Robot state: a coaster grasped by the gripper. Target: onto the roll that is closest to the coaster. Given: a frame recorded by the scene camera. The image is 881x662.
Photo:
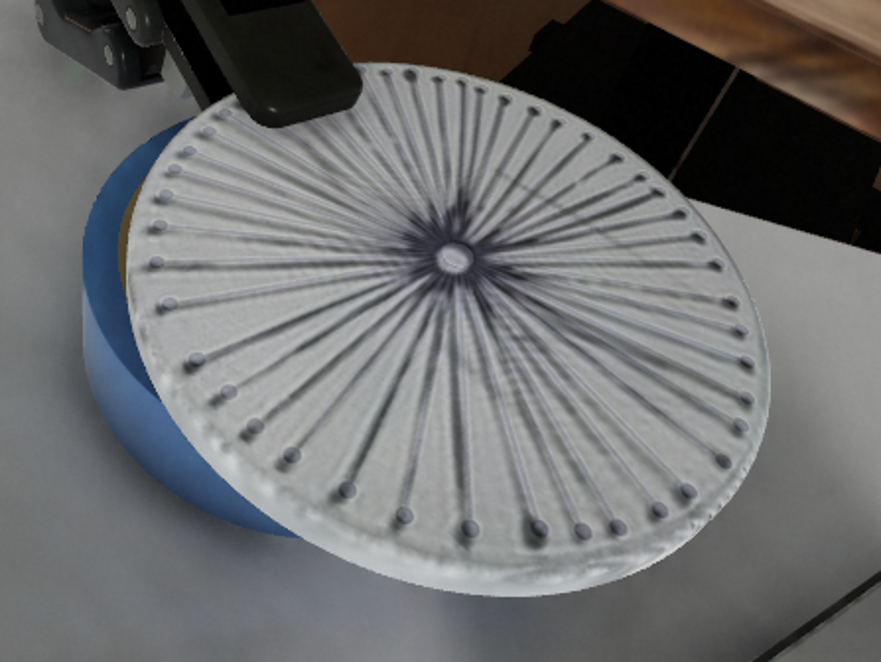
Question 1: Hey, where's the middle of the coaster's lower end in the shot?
(444, 285)
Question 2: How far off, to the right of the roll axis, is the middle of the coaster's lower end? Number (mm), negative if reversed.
21.5
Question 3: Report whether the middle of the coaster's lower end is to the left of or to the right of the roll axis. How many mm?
right, 21.5 mm
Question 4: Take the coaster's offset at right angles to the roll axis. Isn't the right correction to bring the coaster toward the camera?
No
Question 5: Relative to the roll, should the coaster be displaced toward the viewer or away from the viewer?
Away from the viewer
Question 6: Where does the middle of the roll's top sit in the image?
(330, 250)
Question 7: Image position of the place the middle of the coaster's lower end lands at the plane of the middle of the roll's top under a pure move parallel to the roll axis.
(411, 363)
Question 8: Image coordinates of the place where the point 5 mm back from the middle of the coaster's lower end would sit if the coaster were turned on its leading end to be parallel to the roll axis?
(452, 266)
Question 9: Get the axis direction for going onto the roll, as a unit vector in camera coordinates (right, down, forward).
[-0.18, 0.70, 0.69]
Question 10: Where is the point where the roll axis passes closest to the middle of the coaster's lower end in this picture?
(353, 170)
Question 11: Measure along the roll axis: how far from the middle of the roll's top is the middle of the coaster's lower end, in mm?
22.6 mm
